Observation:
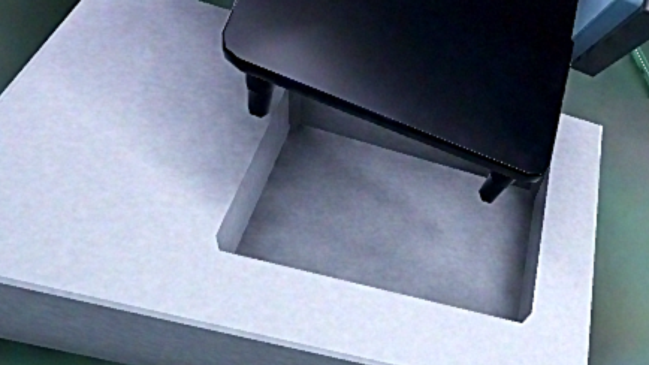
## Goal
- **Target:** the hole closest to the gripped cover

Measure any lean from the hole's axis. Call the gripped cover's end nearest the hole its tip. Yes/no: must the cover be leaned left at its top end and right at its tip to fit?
yes

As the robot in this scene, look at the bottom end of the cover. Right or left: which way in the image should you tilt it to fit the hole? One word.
right

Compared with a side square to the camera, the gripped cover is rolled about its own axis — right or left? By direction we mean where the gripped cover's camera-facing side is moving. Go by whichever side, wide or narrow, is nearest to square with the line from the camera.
Right

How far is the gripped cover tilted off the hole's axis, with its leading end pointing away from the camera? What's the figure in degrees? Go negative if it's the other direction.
14

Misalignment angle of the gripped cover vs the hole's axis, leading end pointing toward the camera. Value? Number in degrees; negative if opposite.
-14

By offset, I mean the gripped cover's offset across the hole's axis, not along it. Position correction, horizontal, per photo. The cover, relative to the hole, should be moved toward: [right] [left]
Right

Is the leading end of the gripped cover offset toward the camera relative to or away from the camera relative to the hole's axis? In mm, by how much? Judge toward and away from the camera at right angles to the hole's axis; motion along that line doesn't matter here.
Away, 16.1 mm

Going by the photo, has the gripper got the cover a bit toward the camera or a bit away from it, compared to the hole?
A bit away from the camera, 16.1 mm.

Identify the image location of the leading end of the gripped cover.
x=402, y=81

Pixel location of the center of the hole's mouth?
x=404, y=193

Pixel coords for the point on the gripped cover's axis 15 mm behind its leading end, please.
x=425, y=19

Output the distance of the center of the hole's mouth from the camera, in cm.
11.0 cm

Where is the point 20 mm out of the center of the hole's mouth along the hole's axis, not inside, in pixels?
x=422, y=95

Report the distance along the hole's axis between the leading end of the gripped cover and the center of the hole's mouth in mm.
8.3 mm

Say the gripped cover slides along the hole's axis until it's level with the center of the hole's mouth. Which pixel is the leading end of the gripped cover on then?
x=396, y=120

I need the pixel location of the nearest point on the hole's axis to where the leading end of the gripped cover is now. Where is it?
x=411, y=156

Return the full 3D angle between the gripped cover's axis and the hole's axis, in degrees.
15°
